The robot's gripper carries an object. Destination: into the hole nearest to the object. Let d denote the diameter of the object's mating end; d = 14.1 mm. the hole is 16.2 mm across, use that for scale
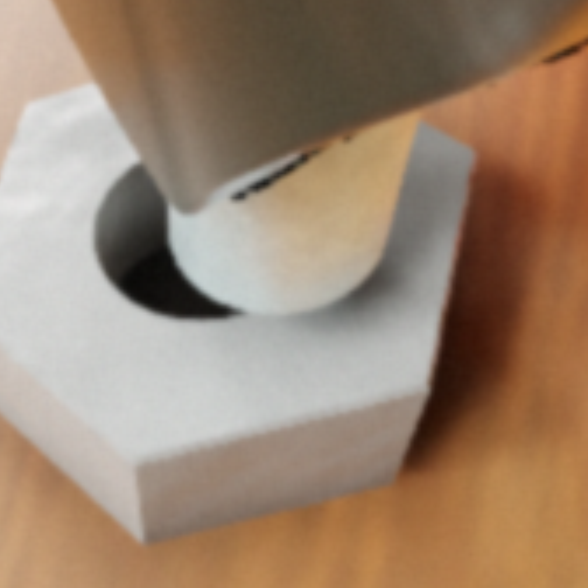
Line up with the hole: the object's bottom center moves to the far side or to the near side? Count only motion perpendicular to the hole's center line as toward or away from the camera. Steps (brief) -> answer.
Bottom at (274, 229), hole at (204, 226)
Gap along the axis ≈ 4.7 mm
Pushed straight in, it lands at (270, 269)
Its miss has a component of 43.2 px to the near side
Scale that way ≈ 11.52 px/mm
Offset = 43.2 / 11.52 = 3.8 mm
Answer: Far side

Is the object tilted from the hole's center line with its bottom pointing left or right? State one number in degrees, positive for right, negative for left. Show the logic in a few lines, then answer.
Bottom at (274, 229)
10 mm back along its center line: (288, 128)
If it were straight, that would be at (285, 126)
The difference has a component of 3.5 px right
At about 17.98 px/mm, that's 3.5 / 17.98 = 0.2 mm
Its top leans asin(0.2 / 10) = 1° that way, so its bottom points left
Answer: -1

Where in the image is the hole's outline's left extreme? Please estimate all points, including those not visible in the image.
(93, 227)

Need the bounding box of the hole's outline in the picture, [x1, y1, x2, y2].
[93, 140, 322, 319]

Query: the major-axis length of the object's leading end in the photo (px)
218

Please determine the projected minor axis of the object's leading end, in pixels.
171

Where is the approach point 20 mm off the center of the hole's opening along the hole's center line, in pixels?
(206, 14)

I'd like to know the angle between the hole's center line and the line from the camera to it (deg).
37
